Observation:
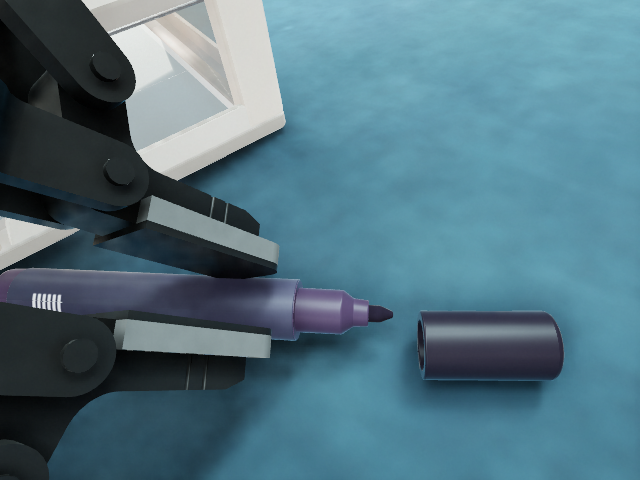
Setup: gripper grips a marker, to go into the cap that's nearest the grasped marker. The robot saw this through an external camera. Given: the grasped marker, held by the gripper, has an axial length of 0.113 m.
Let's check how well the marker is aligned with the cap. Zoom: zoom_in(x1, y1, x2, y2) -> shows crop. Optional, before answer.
zoom_in(260, 250, 440, 430)
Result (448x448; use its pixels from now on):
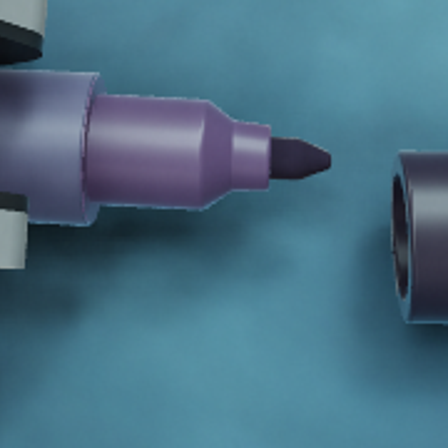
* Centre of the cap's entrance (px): (400,235)
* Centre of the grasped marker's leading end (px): (331,160)
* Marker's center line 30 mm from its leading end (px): (56,146)
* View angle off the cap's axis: 83°
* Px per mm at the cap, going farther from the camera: 1.2
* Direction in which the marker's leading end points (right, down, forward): [0.99, 0.03, -0.12]
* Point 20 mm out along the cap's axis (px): (210,234)
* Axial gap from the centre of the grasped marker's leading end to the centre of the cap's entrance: 6.9 mm
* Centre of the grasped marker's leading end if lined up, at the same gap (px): (333,235)
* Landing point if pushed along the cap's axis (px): (397,160)
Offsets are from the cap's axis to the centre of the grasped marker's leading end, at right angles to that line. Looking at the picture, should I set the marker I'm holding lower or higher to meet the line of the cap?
lower
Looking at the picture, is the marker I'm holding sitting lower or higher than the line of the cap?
higher
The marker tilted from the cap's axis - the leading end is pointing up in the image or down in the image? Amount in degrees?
Down, 3°
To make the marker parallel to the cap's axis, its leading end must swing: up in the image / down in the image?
Up
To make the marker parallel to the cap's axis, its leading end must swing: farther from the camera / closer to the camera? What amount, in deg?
0°
